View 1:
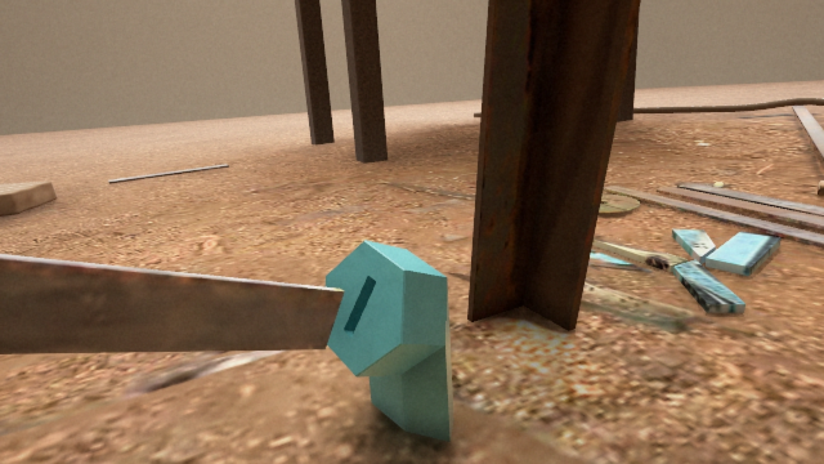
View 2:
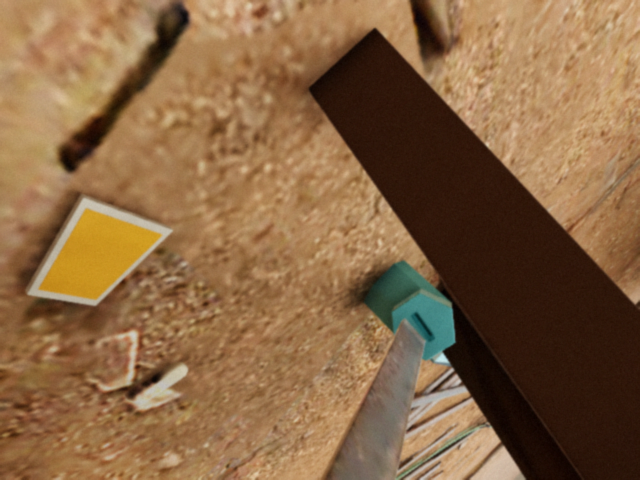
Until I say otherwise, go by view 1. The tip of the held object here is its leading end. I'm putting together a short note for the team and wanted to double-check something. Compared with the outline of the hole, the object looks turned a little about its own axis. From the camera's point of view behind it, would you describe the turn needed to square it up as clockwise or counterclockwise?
Clockwise
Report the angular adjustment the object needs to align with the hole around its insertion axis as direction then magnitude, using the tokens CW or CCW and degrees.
CW 7
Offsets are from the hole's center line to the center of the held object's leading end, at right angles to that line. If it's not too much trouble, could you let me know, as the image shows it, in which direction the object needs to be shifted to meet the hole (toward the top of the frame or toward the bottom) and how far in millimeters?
Toward the top of the frame, 4.5 mm
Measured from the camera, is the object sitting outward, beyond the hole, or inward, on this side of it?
Inward
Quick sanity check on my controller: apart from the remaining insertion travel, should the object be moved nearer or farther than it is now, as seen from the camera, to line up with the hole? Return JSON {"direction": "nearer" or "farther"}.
{"direction": "farther"}
